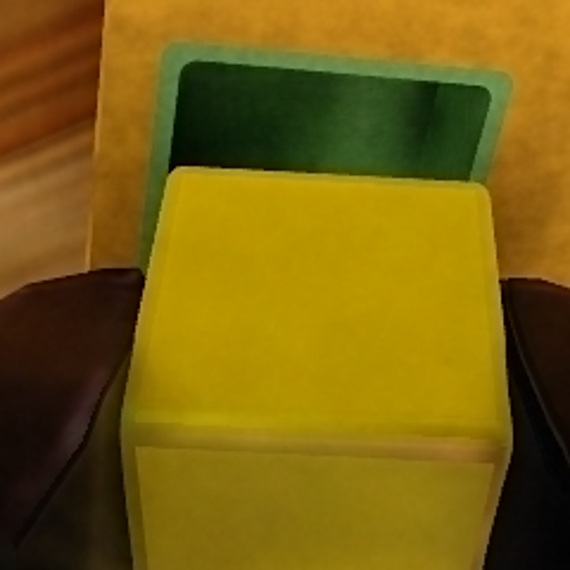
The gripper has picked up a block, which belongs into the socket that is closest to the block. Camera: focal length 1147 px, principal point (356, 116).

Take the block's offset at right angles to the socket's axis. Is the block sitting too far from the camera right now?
Yes

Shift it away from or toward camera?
Toward
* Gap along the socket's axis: 9.2 mm

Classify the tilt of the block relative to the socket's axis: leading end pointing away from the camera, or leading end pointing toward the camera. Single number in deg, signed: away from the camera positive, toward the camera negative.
-7

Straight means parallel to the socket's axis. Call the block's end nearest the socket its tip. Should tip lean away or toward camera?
away

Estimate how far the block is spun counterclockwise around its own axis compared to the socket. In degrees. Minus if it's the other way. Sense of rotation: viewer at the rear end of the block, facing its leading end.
+7

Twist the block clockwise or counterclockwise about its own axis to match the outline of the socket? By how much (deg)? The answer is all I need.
Clockwise, 7°
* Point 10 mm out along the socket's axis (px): (328, 258)
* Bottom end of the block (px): (323, 270)

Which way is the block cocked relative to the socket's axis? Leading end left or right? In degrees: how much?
Right, 10°

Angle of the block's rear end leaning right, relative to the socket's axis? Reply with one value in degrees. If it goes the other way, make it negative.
-10
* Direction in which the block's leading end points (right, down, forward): [0.02, -0.64, 0.77]
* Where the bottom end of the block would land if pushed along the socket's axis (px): (313, 216)
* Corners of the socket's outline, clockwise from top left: (181, 58), (494, 86), (431, 317), (152, 304)
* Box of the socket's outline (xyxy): [152, 58, 494, 317]
